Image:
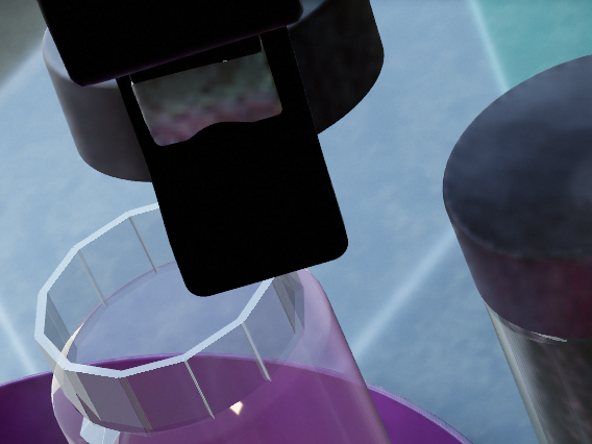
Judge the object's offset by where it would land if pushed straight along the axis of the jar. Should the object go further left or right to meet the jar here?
left

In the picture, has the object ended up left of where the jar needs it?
No

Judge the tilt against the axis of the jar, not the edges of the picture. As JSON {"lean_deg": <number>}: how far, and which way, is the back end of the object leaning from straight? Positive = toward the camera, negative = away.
{"lean_deg": -8}

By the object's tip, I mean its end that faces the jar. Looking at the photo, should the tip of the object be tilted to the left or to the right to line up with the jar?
To the right.
